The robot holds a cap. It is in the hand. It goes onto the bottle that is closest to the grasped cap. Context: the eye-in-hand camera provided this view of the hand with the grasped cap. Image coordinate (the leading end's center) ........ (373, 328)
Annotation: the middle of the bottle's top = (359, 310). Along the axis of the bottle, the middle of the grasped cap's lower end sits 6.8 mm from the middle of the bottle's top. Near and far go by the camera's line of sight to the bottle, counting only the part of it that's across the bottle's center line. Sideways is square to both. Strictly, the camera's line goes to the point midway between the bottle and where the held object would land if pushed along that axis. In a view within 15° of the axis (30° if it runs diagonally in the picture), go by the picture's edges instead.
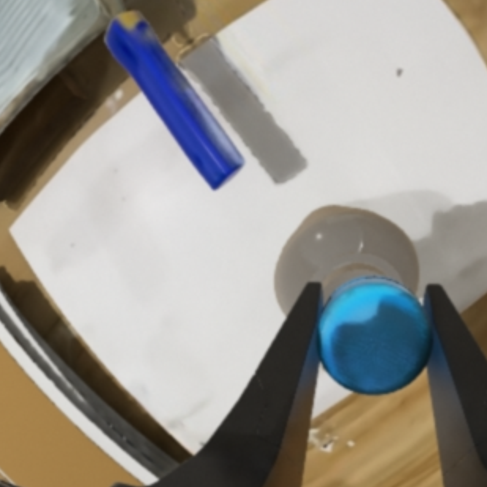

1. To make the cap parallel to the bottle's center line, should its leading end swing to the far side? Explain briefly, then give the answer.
Leading end at (373, 328)
10 mm back along its center line: (374, 337)
If it were straight, that would be at (379, 341)
The difference has a component of 5.8 px to the near side
At about 3.27 px/mm, that's 5.8 / 3.27 = 1.8 mm
Its rear end leans asin(1.8 / 10) = 10° that way, so its leading end points to the far side
So: no
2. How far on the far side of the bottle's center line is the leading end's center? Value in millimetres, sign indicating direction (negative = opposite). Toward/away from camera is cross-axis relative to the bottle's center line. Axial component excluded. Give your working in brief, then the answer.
Leading end at (373, 328), bottle at (359, 310)
Gap along the axis ≈ 6.8 mm
Pushed straight on, it lands at (369, 320)
Its miss has a component of 13.8 px to the far side
Scale that way ≈ 2.97 px/mm
Offset = 13.8 / 2.97 = 4.6 mm
So: 4.6
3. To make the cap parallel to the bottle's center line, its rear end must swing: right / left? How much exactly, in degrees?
4° right
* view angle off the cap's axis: 14°
